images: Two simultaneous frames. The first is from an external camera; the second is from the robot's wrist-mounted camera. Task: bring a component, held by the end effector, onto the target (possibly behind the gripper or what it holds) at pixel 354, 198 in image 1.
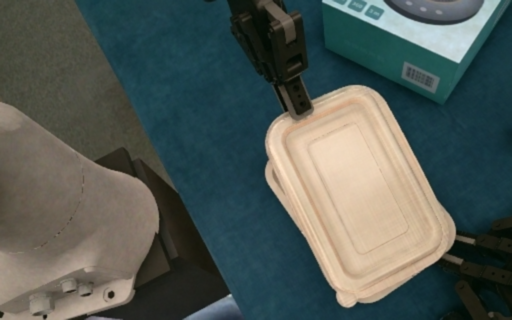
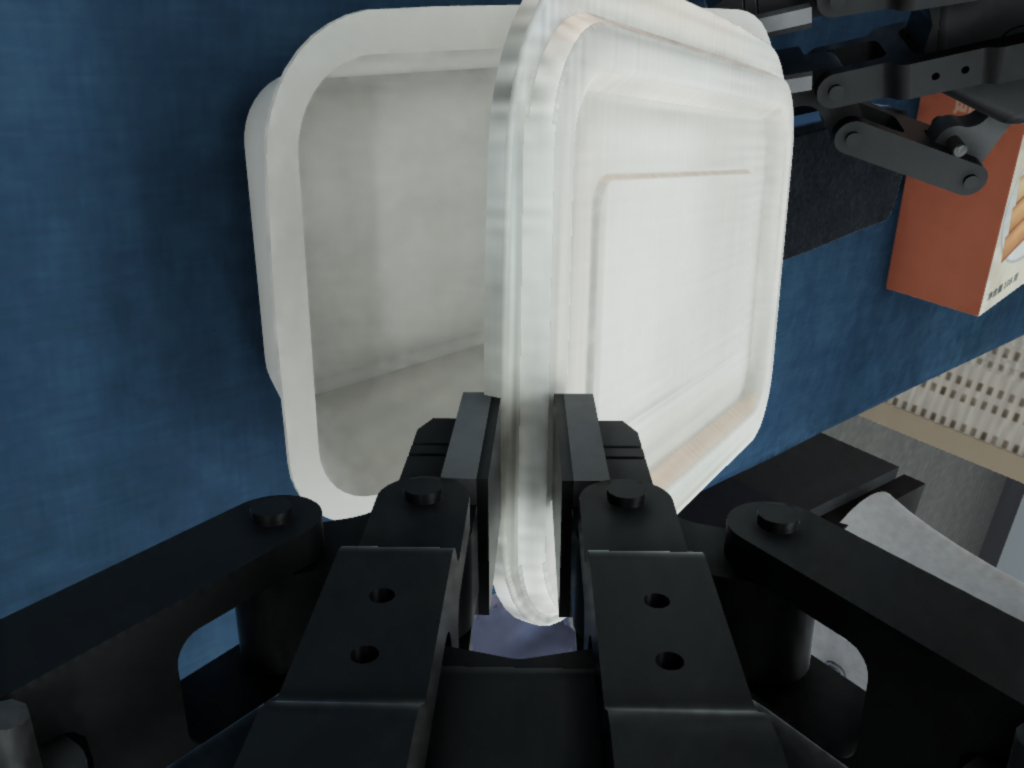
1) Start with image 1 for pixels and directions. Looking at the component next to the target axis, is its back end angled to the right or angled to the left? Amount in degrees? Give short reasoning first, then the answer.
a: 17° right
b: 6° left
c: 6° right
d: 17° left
Leading end at [356, 187]
10 mm back along its center line: [360, 186]
If it were straight, that would be at [356, 184]
The difference has a component of 3.3 px to the right
At about 1.11 px/mm, that's 3.3 / 1.11 = 3.0 mm
Its back end leans asin(3.0 / 10) = 17° that way, so its leading end points to the left
Answer: a

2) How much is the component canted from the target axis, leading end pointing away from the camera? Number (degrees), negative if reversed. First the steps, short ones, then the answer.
Leading end at [356, 187]
10 mm back along its center line: [360, 186]
If it were straight, that would be at [356, 184]
The difference has a component of 1.6 px nearer to the camera
At about 1.03 px/mm, that's 1.6 / 1.03 = 1.6 mm
Its back end leans asin(1.6 / 10) = 9° that way, so its leading end points further from the camera
Answer: +9

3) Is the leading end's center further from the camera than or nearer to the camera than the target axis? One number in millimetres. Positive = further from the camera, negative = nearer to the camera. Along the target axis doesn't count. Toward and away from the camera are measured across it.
-0.1

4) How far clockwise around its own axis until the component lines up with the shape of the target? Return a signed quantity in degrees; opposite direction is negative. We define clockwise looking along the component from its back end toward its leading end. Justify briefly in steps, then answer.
Across its leading end, its midline runs from [313, 100] to [402, 279]
Matched to the target, that would run from [301, 106] to [414, 272]
So it's rolled about 8° clockwise
Answer: -8

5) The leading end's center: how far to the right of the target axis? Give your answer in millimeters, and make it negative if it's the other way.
+1.3

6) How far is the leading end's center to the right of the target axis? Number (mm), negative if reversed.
+1.3
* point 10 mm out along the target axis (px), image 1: [354, 195]
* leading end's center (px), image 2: [672, 282]
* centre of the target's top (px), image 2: [569, 249]
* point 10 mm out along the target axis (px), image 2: [595, 259]
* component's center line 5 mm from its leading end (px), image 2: [691, 284]
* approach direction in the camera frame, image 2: [-0.67, -0.36, 0.65]
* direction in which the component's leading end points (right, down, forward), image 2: [-0.87, -0.14, 0.47]
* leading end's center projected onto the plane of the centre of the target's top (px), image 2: [572, 246]
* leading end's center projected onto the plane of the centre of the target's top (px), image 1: [356, 198]

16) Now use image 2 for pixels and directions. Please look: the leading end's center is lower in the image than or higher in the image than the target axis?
higher

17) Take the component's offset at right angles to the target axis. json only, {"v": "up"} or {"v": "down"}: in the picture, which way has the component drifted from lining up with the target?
{"v": "up"}
